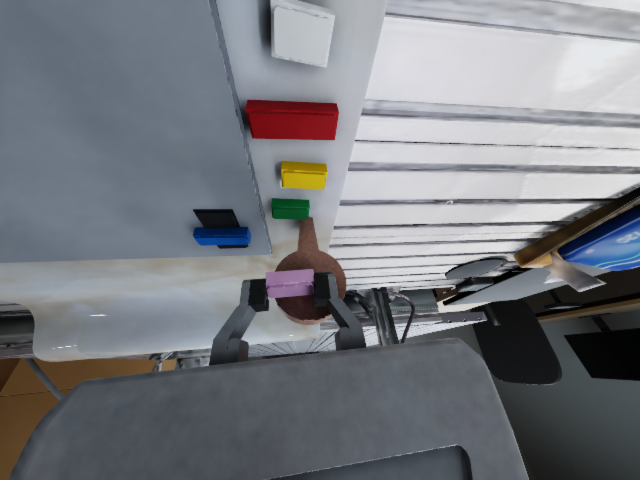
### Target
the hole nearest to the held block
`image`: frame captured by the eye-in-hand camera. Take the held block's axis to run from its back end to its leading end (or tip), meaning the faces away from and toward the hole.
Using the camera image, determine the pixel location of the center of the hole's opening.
[309, 281]
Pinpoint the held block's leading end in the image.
[291, 290]
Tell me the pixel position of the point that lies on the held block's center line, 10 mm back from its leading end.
[290, 282]
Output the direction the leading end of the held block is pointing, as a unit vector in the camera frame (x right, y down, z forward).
[-0.05, 0.69, 0.72]
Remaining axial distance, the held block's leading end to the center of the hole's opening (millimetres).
11.5 mm
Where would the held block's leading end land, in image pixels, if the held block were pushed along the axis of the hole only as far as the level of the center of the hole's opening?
[291, 294]
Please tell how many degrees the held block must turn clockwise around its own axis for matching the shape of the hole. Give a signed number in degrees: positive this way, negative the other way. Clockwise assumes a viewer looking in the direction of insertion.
2
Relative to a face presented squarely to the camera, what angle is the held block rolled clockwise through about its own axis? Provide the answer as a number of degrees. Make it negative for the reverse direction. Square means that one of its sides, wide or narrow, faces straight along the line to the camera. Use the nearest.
5
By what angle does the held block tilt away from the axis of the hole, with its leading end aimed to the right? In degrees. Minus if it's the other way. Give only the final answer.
2
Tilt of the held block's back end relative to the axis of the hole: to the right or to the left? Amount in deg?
2° left
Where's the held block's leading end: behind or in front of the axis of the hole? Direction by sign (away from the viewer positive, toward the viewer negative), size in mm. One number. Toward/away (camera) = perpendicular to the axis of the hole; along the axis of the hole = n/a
-10.9
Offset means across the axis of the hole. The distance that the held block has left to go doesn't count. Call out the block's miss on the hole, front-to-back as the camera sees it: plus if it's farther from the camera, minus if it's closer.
-10.9 mm
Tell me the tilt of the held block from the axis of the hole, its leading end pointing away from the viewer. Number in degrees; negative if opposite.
-12
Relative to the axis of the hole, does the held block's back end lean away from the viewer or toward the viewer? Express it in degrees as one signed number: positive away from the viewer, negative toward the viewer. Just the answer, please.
12
